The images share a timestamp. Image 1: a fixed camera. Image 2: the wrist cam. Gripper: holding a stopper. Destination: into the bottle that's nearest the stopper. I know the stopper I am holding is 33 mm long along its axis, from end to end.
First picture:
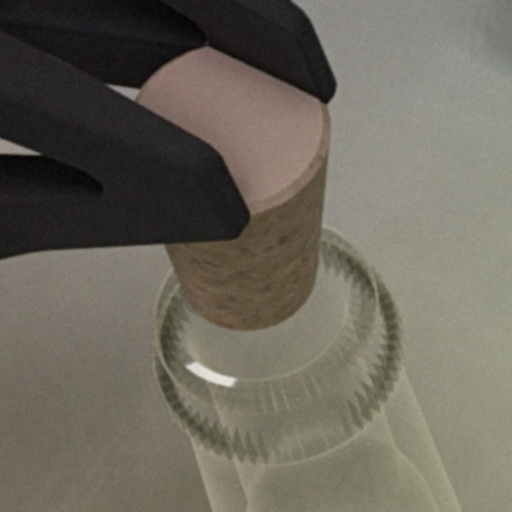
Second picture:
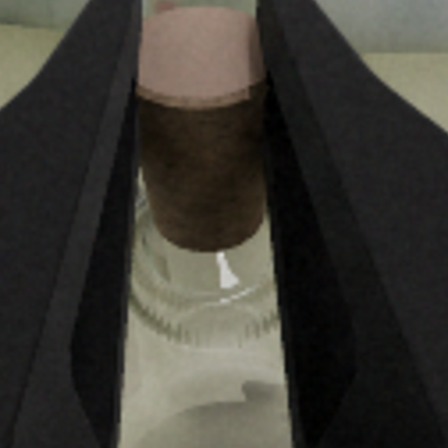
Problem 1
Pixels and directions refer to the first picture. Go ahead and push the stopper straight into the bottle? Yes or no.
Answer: No. Tilt the stopper's back end 6 degrees to the left and 7 degrees away from the viewer, pivoting on its bottom. Then push it straight in.
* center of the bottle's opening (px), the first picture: (261, 301)
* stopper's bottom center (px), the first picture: (248, 273)
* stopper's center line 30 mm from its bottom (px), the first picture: (229, 141)
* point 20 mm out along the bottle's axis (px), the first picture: (227, 207)
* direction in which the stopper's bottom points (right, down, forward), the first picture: [0.04, 0.44, 0.90]
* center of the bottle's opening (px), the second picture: (210, 233)
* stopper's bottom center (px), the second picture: (208, 216)
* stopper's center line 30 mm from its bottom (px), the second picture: (200, 68)
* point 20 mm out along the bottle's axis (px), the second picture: (204, 162)
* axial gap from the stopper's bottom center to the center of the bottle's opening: 5.9 mm
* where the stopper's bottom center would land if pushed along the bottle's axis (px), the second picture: (210, 235)
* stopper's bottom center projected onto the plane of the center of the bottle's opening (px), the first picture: (258, 300)
